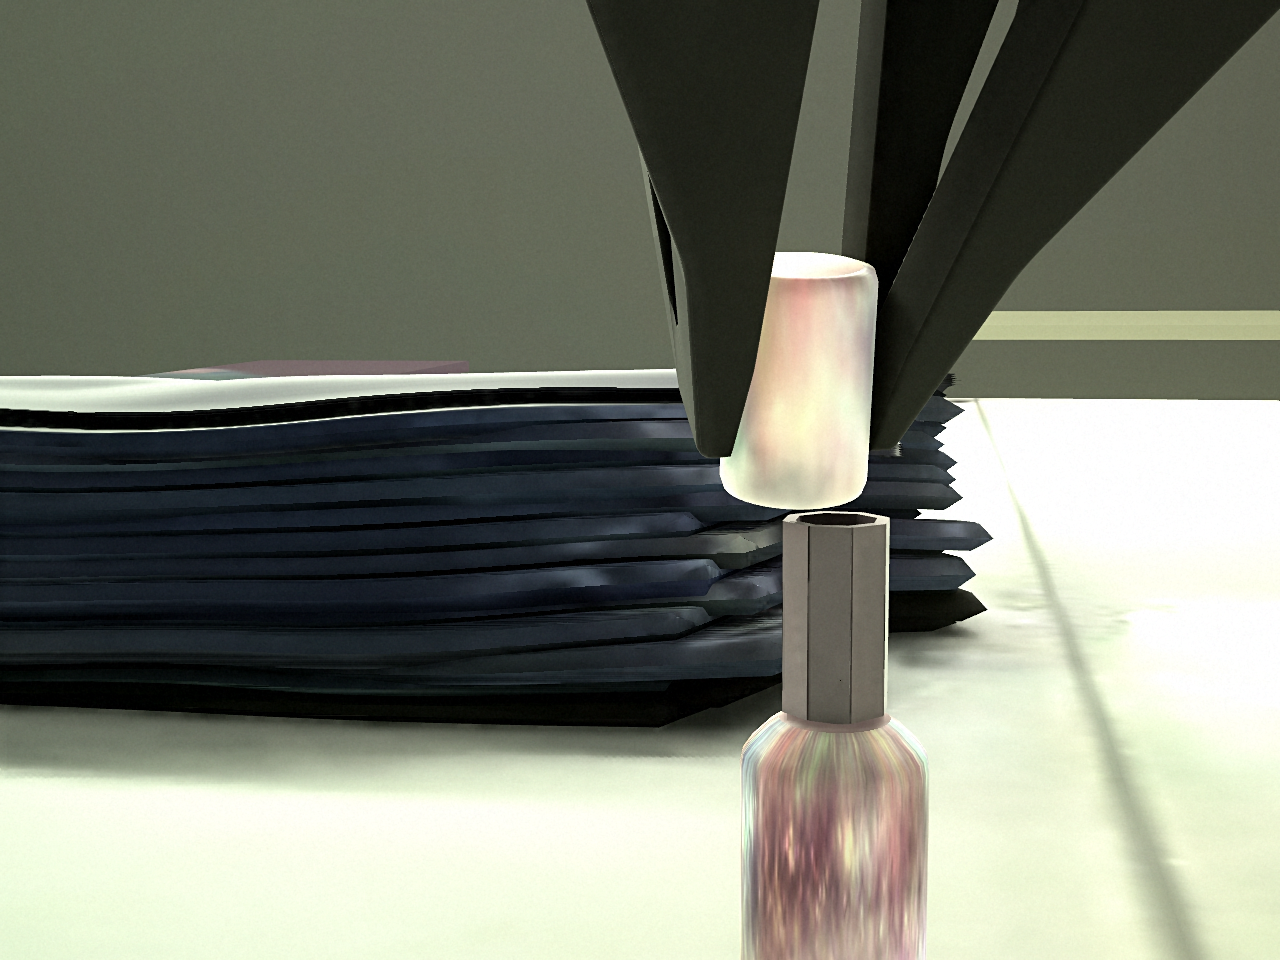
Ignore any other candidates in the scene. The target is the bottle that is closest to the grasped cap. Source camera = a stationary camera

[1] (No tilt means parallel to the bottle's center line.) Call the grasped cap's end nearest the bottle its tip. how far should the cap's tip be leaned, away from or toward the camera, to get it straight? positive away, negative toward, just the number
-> -12°
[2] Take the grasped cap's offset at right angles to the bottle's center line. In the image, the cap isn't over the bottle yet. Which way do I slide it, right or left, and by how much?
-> Right, 5.1 mm
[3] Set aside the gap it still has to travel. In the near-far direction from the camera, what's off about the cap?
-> It's too near the camera.
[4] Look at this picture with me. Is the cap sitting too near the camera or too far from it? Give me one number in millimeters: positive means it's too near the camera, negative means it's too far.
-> +2.8 mm
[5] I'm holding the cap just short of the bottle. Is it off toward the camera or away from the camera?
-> It's off toward the camera.
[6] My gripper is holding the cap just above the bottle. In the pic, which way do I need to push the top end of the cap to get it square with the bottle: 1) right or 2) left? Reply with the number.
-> 2
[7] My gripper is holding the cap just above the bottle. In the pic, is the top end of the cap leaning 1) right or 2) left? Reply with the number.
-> 1
